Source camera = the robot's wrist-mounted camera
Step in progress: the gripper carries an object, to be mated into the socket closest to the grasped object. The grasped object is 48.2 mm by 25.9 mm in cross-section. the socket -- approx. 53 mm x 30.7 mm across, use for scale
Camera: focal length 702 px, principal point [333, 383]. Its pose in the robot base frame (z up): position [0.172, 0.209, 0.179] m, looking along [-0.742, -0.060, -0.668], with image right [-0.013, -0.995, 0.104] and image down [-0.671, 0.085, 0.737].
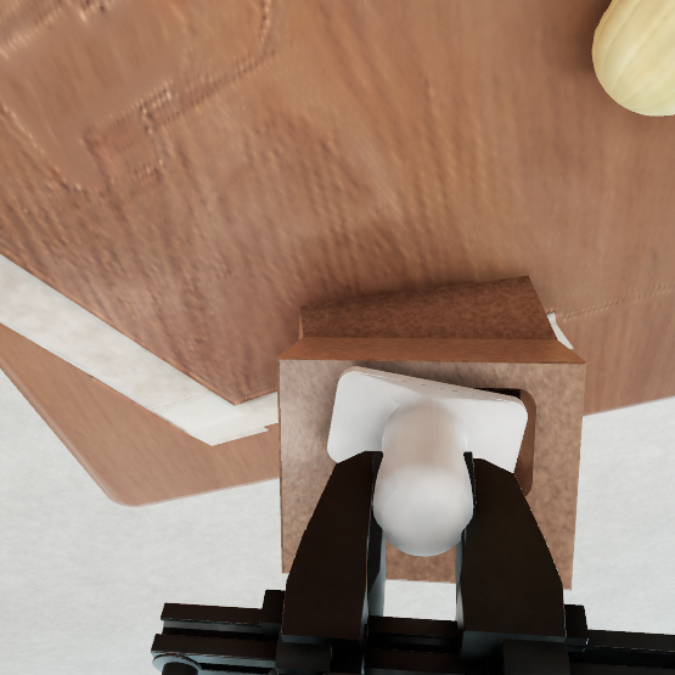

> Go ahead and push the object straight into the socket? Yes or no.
No. Swing the object's rear end 5° closer to the camera, pivoting on its leading end. Roll it 10° counterclockwise, as seen from its rear end. Move the object 1.8 mm right and 5.2 mm farther from the camera. Then guide it straight in.
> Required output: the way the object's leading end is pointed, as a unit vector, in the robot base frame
[-0.52, -0.21, -0.83]
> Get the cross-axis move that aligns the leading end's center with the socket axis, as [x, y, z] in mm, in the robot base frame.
[-4.0, -1.5, 3.4]
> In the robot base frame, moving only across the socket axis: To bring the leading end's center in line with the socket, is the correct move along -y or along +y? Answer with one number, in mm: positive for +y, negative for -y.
-1.5
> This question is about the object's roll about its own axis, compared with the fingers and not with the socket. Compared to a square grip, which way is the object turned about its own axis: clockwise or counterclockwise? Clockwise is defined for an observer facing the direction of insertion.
clockwise
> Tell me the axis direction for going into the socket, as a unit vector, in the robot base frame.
[-0.59, -0.21, -0.78]
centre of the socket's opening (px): [431, 443]
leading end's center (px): [424, 426]
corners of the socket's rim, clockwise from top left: [332, 384], [537, 388], [531, 502], [333, 494]
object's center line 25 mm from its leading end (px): [423, 464]
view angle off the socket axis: 16°
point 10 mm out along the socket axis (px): [431, 454]
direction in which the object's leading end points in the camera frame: [0.13, -0.28, 0.95]
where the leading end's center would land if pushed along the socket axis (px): [424, 424]
